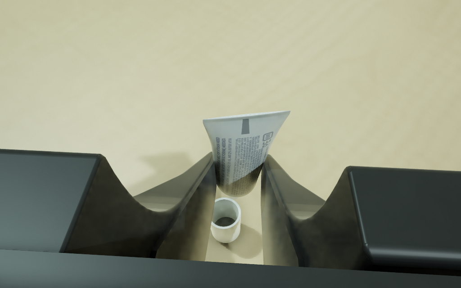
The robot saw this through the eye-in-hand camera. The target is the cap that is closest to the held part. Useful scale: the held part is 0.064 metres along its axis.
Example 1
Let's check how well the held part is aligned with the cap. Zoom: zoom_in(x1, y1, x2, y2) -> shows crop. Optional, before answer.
zoom_in(170, 150, 300, 280)
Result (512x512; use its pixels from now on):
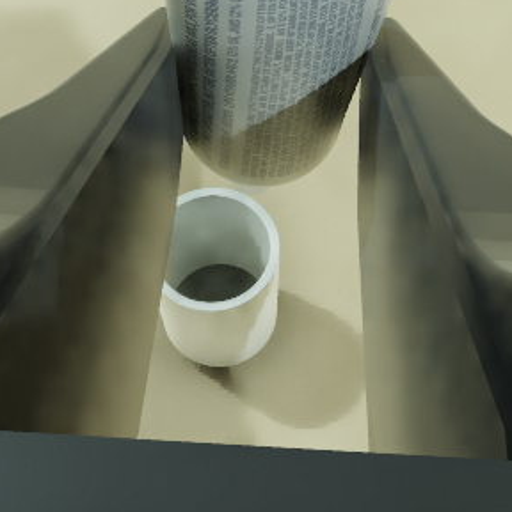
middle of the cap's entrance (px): [212, 248]
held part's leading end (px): [252, 165]
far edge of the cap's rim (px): [209, 195]
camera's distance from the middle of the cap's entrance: 18.9 cm
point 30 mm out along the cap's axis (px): [199, 116]
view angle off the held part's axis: 20°
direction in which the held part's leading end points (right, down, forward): [-0.05, 0.44, 0.90]

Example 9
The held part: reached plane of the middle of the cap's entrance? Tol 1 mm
no
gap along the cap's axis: 15 mm
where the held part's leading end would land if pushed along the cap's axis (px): [255, 226]

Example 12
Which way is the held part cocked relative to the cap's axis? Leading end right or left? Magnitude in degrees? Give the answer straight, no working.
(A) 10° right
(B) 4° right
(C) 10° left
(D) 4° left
D

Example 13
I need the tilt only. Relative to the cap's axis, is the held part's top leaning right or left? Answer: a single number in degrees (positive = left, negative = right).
-4

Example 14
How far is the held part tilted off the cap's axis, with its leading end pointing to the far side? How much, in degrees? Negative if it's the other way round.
8

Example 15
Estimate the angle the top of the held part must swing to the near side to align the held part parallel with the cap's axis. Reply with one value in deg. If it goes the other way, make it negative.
-8

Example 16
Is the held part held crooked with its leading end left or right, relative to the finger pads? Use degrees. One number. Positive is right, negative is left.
-3

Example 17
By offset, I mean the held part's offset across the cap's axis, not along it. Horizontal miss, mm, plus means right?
5 mm

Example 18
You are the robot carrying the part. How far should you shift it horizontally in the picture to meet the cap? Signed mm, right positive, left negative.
-5 mm

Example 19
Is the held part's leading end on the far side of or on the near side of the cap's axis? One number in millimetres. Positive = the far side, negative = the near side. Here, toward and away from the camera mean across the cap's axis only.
2

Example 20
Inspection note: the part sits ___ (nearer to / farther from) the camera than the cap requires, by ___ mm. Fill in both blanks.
Farther from, 2 mm
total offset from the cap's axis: 5 mm
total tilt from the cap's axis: 9°
